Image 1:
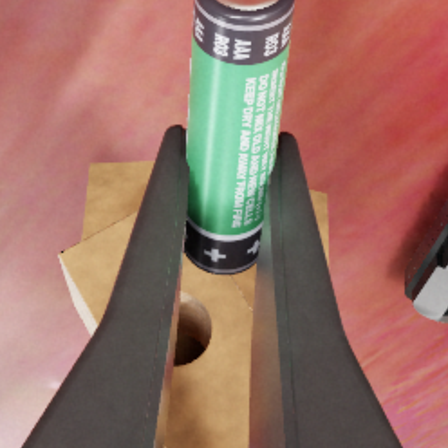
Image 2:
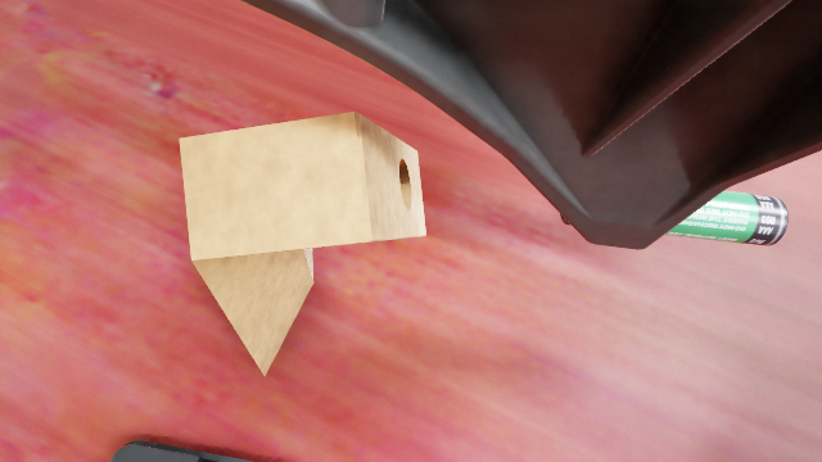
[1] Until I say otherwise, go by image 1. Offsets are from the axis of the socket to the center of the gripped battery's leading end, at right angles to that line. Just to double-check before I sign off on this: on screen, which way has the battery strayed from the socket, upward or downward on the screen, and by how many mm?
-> Upward, 2.5 mm
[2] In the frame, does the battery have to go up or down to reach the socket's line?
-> It has to go down in the frame.
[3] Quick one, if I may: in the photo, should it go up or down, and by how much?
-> Down, 2.5 mm
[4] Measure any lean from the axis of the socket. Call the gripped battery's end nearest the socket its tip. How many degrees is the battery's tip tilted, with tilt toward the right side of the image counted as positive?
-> -2°
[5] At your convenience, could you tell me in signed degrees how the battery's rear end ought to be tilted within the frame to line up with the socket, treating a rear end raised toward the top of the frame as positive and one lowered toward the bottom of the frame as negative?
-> -20°
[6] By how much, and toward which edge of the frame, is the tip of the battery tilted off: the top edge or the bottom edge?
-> 20° toward the bottom edge
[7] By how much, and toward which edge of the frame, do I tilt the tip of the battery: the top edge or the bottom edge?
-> 20° toward the top edge
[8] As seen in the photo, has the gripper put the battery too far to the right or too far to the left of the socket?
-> It has put it too far to the right.
